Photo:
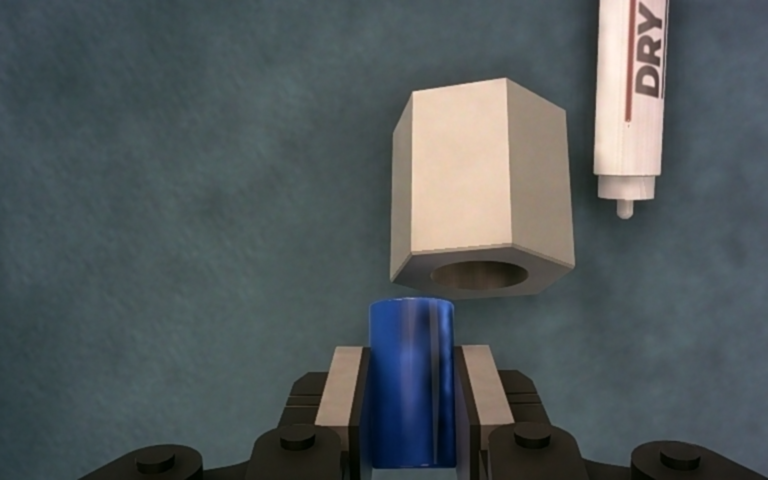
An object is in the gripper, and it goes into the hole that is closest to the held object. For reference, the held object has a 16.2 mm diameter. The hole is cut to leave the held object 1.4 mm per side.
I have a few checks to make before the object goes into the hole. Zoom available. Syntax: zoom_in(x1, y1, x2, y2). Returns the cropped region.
zoom_in(190, 40, 630, 480)
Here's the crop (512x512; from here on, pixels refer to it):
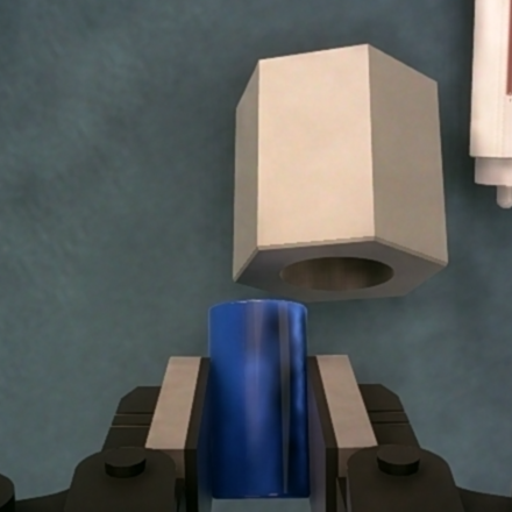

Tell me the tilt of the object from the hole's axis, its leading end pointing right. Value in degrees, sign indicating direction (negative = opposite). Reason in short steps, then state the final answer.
Leading end at (257, 309)
30 mm back along its center line: (261, 497)
If it were straight, that would be at (255, 496)
The difference has a component of 4.9 px right
At about 6.42 px/mm, that's 4.9 / 6.42 = 0.8 mm
Its back end leans asin(0.8 / 30) = 2° that way, so its leading end points left
So: -2

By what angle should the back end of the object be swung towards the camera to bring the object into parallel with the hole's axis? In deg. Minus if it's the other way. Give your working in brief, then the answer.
If it were straight, the object would be seen about 75° from end-on
It's seen about 79° from end-on
Its back end leans 79 - 75 = 4° farther from the camera, so its leading end points closer to the camera
So: +4

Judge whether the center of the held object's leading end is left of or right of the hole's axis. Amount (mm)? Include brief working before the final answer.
Leading end at (257, 309), hole at (336, 274)
Gap along the axis ≈ 6.1 mm
Pushed straight in, it lands at (257, 274)
Its miss has a component of 79.0 px left
Scale that way ≈ 6.0 px/mm
Offset = 79.0 / 6.0 = 13.2 mm
So: Left, 13.2 mm

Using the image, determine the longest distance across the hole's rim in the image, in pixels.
115 px

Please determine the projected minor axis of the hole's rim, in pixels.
34 px

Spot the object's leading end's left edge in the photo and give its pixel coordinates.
(208, 310)

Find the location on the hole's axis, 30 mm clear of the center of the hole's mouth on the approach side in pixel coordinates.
(340, 458)

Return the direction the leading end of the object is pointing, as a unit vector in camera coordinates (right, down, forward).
[-0.01, -0.96, 0.27]
